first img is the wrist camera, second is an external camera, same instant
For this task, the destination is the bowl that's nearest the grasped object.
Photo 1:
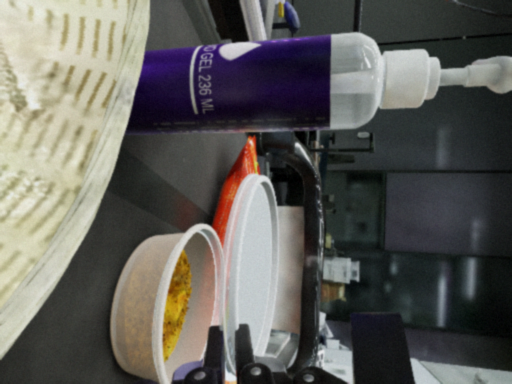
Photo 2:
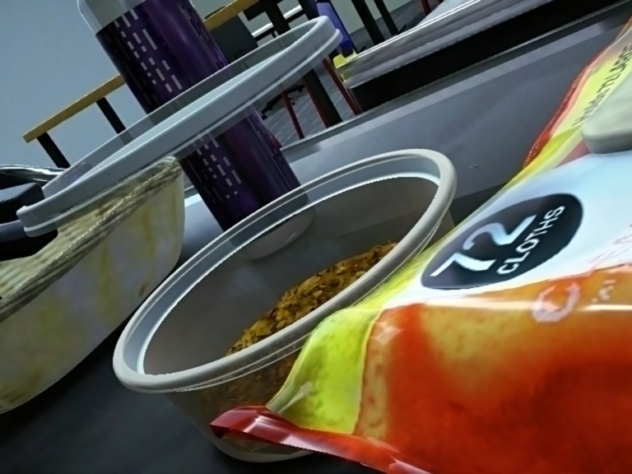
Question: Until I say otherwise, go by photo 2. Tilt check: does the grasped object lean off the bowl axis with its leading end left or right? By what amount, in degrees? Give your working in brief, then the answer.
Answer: Leading end at x=186, y=130
10 mm back along its center line: x=169, y=104
If it were straight, that would be at x=169, y=104
The difference has a component of 0.3 px left
At about 2.99 px/mm, that's 0.3 / 2.99 = 0.1 mm
Its back end leans asin(0.1 / 10) = 1° that way, so its leading end points right
Final answer: right, 1°
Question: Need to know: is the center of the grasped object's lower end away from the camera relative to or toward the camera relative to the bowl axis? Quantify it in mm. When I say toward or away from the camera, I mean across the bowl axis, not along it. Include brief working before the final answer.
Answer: Photo 2: leading end at x=186, y=130, bowl at x=275, y=250
Photo 1: leading end at x=251, y=268, bowl at x=200, y=305
Let g be the gap along the axis, d the offset away from photo 2's camera, and s the offset to the right in photo 2
s ≈ -3.5 mm
In photo 2 it looks 51.0 mm out along the axis: 0.96 g + 0.29 d = 51.0
In photo 1 it looks -25.3 mm across the axis (down is positive): -0.74 d - 0.68 s = -25.3
Solving: g = 41.8 mm, d = 37.4 mm
Final answer: away, 37.4 mm
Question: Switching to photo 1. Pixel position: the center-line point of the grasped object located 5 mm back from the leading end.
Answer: x=258, y=269
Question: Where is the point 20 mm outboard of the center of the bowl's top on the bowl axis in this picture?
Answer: x=226, y=308
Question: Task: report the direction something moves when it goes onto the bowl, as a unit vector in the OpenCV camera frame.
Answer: [-0.97, -0.02, 0.22]
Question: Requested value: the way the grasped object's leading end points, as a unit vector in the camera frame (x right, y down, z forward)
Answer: [-0.97, -0.02, 0.23]
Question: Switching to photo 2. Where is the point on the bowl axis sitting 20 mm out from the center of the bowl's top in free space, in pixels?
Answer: x=241, y=196
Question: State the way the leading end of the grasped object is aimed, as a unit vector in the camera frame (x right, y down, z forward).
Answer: [0.50, 0.81, 0.31]
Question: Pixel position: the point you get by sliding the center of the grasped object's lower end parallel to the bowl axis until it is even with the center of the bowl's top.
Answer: x=250, y=230
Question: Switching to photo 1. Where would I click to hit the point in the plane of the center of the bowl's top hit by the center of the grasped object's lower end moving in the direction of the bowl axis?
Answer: x=191, y=264
